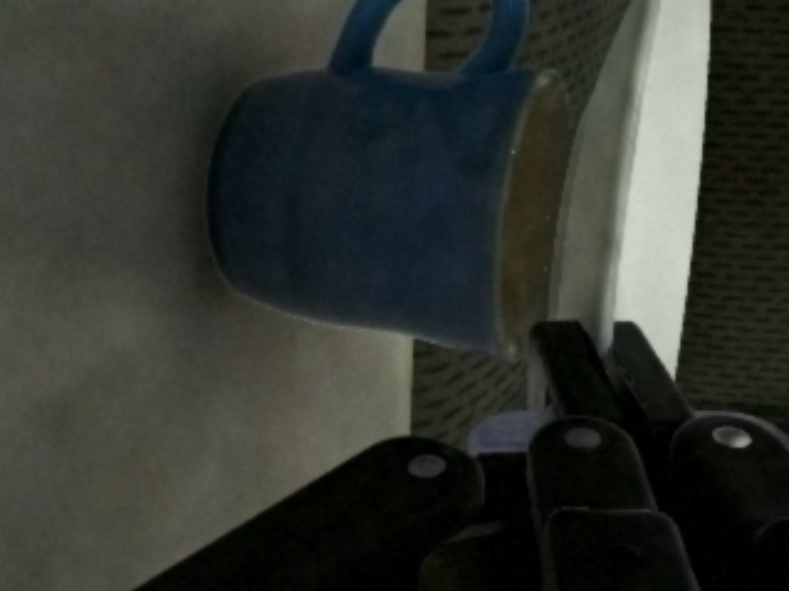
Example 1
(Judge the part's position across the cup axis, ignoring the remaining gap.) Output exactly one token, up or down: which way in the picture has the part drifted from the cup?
down
